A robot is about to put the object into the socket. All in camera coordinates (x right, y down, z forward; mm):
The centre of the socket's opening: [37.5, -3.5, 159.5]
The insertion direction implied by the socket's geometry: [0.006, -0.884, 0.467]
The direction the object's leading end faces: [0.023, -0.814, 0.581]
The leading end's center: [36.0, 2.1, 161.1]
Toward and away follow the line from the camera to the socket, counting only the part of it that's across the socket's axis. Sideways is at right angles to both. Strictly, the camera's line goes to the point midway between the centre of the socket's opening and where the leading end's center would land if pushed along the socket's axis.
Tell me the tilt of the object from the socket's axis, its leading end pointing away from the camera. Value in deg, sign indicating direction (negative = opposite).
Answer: 8
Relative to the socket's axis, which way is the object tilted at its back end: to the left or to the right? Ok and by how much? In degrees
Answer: 1° right
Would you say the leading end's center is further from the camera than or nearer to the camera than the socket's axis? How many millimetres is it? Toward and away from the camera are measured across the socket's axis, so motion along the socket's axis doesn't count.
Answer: 3.6 mm further
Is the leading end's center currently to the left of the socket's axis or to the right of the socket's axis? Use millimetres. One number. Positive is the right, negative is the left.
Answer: -2.5
